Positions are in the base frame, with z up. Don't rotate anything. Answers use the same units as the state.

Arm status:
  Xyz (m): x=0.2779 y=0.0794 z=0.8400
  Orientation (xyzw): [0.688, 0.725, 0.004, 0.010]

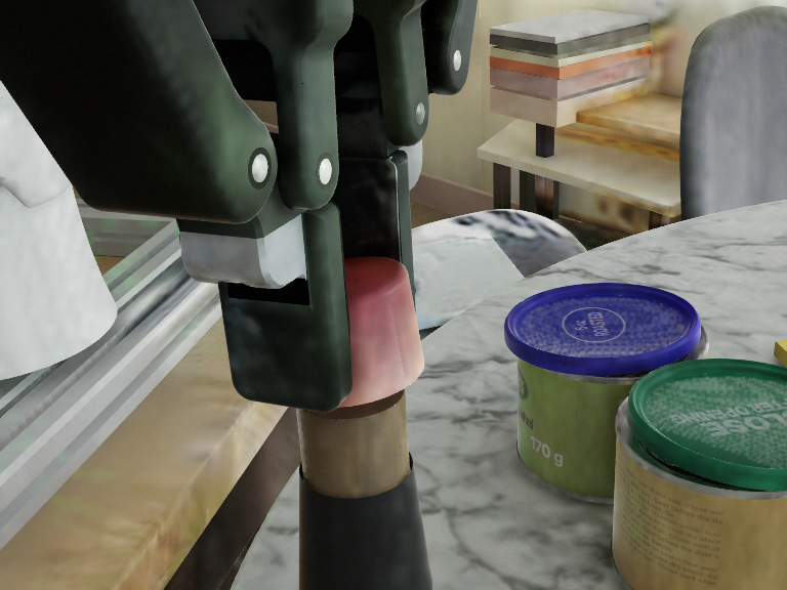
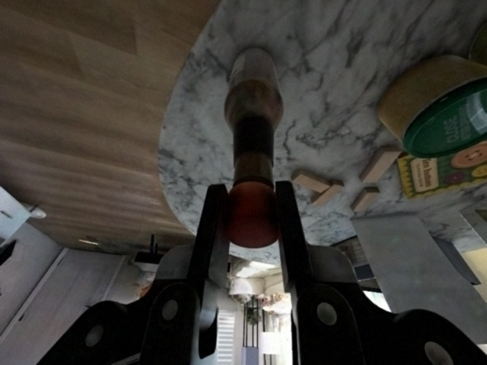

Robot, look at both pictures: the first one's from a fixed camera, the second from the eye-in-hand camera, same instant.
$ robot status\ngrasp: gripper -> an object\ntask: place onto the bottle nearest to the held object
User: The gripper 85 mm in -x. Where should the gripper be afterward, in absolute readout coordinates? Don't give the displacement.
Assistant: x=0.1929 y=0.0794 z=0.8400
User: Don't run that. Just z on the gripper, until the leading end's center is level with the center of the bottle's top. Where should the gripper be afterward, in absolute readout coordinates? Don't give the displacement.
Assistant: x=0.2779 y=0.0794 z=0.8357
